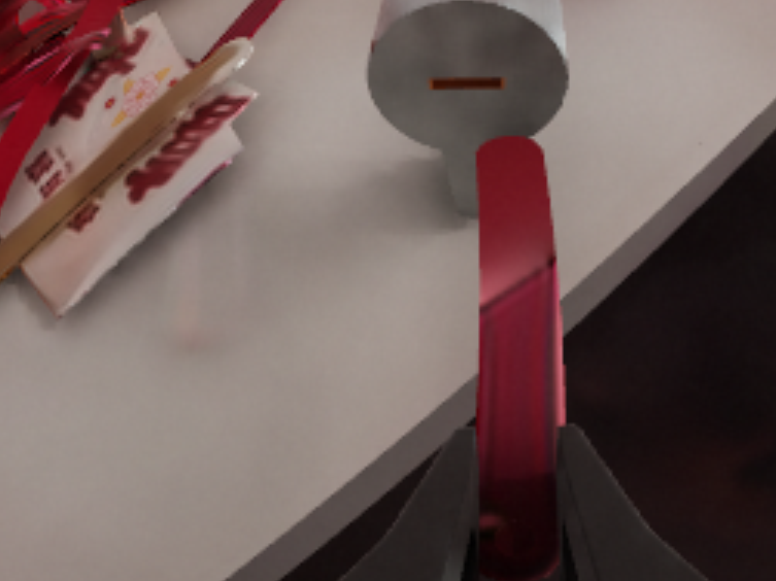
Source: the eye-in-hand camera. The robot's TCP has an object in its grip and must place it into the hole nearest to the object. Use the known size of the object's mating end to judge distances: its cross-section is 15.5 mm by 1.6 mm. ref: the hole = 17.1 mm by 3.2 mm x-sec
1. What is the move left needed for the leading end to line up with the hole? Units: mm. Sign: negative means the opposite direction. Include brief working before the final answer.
Leading end at [510, 138], hole at [466, 83]
Gap along the axis ≈ 18.4 mm
Pushed straight in, it lands at [510, 86]
Its miss has a component of 43.5 px right
Scale that way ≈ 4.05 px/mm
Offset = 43.5 / 4.05 = 10.7 mm
=> 10.7

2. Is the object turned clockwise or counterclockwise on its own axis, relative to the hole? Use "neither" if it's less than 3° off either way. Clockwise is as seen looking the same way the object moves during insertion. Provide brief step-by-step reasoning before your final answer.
Across its leading end, its midline runs from [488, 138] to [532, 137]
Matched to the hole, that would run from [488, 138] to [532, 137]
So it's rolled about 0°
=> neither

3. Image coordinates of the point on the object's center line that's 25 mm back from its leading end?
[511, 224]

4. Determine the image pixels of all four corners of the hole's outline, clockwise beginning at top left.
[431, 79], [501, 78], [501, 88], [432, 89]

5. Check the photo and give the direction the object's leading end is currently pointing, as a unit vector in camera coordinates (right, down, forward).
[0.00, -0.77, 0.64]

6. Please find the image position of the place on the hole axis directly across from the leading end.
[463, 135]
